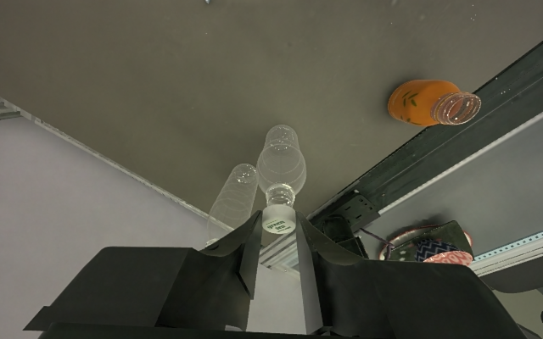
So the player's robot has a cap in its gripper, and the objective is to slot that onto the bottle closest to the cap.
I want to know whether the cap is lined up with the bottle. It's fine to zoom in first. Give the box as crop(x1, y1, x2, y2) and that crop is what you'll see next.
crop(210, 150, 310, 250)
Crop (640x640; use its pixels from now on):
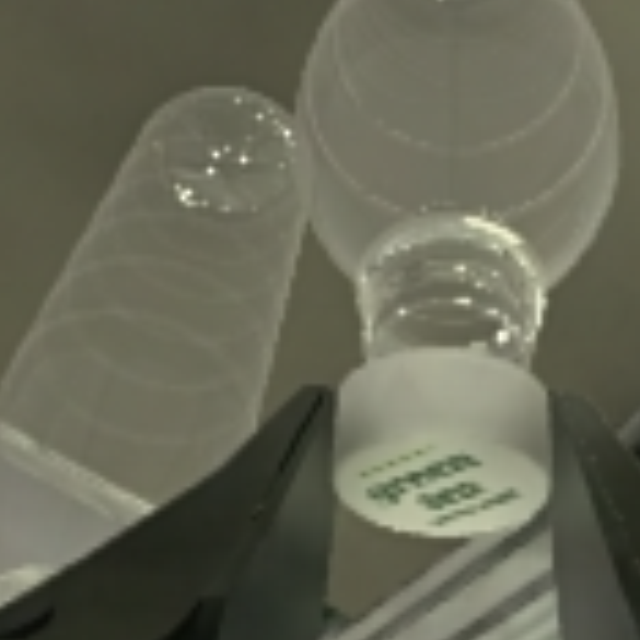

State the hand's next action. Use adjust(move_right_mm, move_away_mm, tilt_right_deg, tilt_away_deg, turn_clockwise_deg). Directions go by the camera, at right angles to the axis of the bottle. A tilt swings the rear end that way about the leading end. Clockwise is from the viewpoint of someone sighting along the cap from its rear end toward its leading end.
adjust(0.7, 2.2, -1, -15, 0)

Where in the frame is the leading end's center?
[442, 407]

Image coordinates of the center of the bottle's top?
[448, 360]

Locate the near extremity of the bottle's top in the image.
[450, 296]

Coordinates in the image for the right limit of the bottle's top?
[530, 364]

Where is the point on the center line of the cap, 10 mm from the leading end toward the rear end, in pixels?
[441, 472]

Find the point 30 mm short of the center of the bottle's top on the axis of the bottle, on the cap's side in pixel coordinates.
[444, 519]

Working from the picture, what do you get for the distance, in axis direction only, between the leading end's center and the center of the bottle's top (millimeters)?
12 mm

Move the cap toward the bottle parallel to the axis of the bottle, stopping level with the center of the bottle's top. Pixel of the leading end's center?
[444, 349]
